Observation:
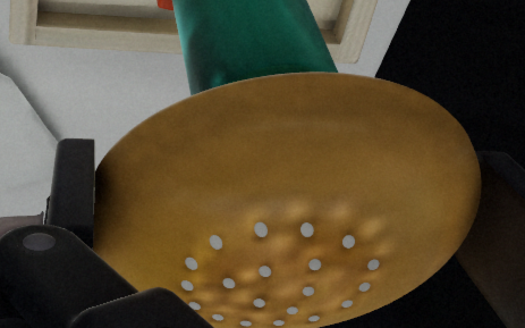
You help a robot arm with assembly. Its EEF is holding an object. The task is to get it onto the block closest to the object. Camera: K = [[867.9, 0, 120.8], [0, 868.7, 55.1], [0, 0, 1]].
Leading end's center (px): (274, 194)
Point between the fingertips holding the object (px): (269, 176)
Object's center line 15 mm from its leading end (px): (289, 266)
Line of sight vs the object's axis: 58°
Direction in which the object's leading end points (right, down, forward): [-0.05, -0.74, 0.68]
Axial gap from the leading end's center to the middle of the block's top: 15 mm
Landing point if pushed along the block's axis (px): (259, 142)
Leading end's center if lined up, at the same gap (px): (293, 178)
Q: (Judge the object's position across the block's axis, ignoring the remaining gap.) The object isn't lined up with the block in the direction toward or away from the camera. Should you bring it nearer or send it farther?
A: Nearer
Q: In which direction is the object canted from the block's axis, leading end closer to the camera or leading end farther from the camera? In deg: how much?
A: Closer, 12°
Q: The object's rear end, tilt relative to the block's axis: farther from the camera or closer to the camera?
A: Farther
